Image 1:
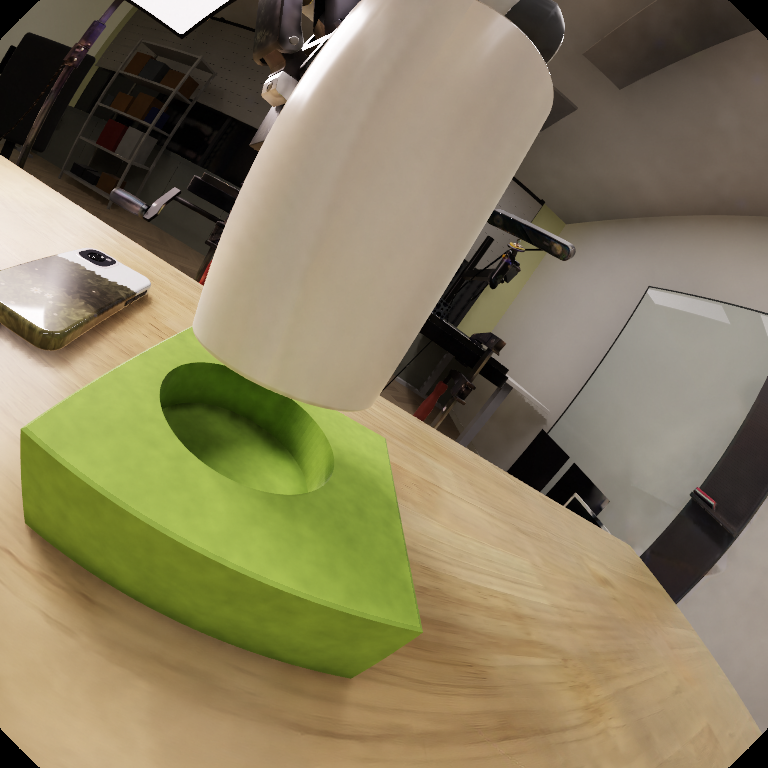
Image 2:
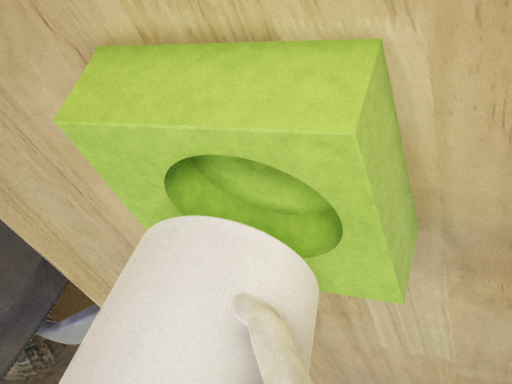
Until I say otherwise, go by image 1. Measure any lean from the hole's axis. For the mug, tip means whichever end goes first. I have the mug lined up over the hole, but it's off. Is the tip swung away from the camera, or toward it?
Toward the camera.
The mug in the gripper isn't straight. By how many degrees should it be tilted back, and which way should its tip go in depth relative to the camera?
5°, tip away from the camera
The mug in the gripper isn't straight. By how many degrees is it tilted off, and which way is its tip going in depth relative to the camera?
5°, tip toward the camera
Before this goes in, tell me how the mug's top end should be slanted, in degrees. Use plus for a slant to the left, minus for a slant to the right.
-7°
